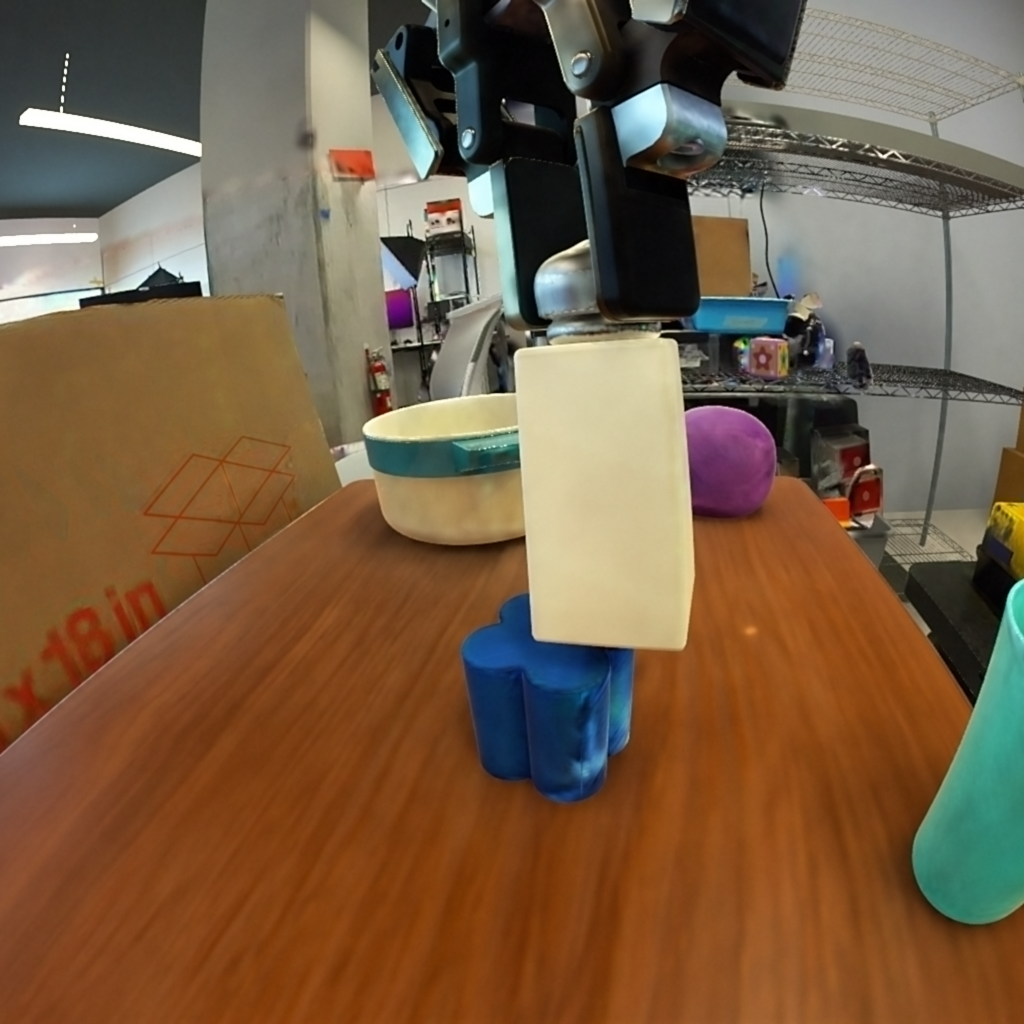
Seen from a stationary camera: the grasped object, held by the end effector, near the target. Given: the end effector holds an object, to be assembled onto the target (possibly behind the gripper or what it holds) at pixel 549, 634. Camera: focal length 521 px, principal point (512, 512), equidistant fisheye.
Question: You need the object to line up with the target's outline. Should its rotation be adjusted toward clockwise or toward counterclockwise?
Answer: It should be adjusted toward clockwise.
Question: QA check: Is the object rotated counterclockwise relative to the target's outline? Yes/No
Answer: Yes
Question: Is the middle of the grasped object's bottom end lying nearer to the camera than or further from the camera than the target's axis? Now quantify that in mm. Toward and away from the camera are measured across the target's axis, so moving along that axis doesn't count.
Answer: 3.0 mm nearer
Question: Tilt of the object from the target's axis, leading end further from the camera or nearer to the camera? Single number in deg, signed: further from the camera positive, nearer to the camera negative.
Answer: -4
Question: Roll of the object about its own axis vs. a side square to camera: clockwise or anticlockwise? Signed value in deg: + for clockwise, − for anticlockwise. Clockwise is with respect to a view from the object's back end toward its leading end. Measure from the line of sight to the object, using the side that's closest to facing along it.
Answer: 11
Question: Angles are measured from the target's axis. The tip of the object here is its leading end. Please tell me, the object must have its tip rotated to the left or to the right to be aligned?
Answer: To the left.
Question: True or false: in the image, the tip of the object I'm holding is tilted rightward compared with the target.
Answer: True
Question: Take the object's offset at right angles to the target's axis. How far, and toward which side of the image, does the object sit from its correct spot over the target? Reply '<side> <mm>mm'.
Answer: right 17.0mm
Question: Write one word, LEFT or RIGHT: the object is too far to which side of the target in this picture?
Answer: RIGHT
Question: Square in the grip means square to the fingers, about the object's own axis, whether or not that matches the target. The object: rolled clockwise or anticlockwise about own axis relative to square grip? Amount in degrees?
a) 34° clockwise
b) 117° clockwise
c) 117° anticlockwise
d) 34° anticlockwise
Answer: d
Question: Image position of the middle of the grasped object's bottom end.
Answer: (621, 608)
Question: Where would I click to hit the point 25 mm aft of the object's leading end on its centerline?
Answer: (617, 503)
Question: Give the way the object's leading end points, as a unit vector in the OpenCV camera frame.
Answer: [0.11, 0.95, 0.30]
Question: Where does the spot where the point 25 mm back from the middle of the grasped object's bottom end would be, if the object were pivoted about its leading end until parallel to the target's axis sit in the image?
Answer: (621, 505)
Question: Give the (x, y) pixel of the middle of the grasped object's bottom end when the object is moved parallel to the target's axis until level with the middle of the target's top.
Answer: (620, 639)
